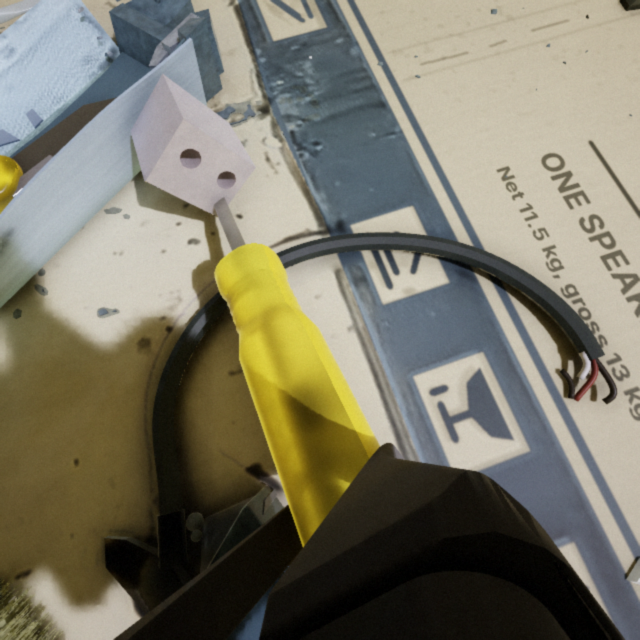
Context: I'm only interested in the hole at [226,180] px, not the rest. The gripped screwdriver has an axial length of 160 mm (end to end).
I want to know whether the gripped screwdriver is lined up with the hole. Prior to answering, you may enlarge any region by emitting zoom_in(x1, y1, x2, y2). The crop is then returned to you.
zoom_in(170, 160, 270, 260)
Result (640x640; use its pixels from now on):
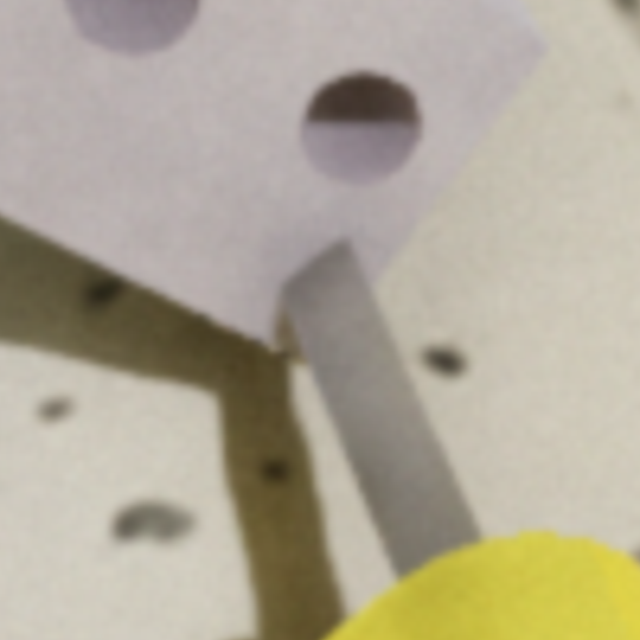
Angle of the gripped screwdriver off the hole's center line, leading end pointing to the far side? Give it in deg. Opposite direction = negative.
+0.6
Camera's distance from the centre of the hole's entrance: 17.9 cm
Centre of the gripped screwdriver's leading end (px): (313,264)
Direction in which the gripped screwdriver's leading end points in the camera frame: [-0.39, -0.74, 0.55]
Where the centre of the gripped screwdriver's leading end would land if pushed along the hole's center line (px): (312,261)
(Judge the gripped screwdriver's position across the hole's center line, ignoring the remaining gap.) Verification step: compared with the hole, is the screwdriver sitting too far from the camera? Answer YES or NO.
YES
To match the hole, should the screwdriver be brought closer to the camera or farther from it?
Closer
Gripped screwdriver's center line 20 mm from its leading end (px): (385,431)
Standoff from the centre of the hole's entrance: 0.3 mm
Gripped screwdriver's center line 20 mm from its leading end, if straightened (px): (390,432)
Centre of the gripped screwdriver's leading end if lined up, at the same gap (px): (363,131)
